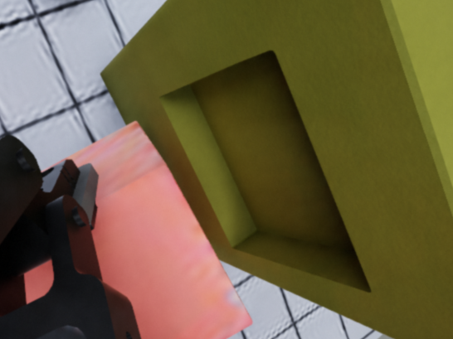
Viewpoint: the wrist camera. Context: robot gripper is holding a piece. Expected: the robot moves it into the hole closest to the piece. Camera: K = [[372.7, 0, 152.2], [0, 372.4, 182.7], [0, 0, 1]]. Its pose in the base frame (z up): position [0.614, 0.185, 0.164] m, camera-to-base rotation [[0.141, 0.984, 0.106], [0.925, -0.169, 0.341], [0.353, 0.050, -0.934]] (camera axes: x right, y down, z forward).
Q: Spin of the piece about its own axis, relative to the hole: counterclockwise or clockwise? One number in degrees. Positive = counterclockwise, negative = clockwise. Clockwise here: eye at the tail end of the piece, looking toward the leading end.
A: -9
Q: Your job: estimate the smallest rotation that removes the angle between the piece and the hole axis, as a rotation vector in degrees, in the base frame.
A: [-16, -6, -2]
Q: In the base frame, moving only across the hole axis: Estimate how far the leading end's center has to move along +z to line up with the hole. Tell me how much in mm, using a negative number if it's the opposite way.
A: 27.8
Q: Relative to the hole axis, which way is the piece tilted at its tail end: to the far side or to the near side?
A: far side
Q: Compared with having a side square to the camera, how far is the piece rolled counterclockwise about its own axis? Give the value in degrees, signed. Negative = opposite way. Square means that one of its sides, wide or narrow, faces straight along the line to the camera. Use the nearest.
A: -27
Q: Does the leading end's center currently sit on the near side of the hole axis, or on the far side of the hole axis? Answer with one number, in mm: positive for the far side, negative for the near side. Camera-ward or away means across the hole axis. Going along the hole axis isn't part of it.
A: 29.2
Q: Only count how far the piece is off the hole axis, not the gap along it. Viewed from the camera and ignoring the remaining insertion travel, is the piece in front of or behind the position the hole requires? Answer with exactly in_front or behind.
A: behind
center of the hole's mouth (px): (245, 178)
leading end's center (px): (189, 211)
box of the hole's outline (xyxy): [158, 43, 375, 300]
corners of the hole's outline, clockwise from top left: (158, 97), (271, 43), (375, 300), (231, 247)
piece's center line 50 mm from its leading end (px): (81, 270)
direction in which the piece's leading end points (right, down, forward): [0.87, -0.49, -0.01]
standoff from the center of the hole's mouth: 13.3 mm
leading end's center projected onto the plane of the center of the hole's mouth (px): (214, 194)
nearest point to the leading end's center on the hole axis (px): (215, 198)
